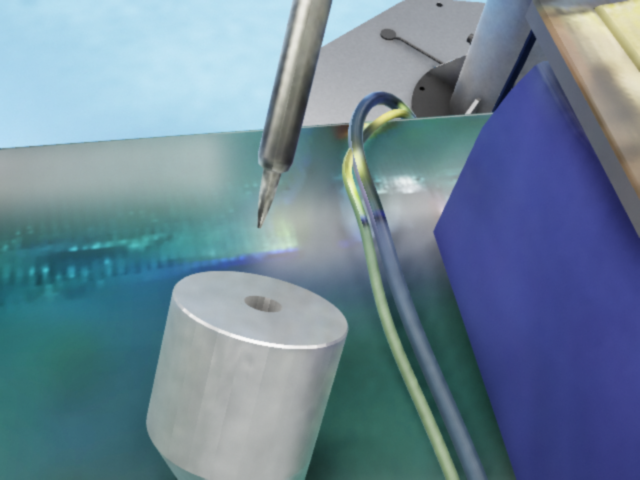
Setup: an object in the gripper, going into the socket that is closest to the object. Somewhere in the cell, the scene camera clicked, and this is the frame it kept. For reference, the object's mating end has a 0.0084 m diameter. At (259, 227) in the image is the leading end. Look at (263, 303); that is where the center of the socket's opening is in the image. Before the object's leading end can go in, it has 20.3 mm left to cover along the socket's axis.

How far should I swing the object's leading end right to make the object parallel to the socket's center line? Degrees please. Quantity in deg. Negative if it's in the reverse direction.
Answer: 0
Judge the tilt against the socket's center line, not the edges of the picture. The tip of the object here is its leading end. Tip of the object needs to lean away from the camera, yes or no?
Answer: Yes
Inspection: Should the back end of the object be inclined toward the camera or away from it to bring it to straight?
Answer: The back end should be inclined 2° toward the camera.
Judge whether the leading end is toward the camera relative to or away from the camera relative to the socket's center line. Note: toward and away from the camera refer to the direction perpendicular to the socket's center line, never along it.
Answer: toward
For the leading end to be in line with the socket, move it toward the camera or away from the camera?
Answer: away
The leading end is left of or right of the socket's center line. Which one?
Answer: left
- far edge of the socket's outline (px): (264, 297)
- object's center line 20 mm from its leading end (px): (278, 146)
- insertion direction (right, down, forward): [-0.25, 0.94, 0.23]
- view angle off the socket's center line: 69°
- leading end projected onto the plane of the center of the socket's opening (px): (240, 304)
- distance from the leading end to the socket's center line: 6.9 mm
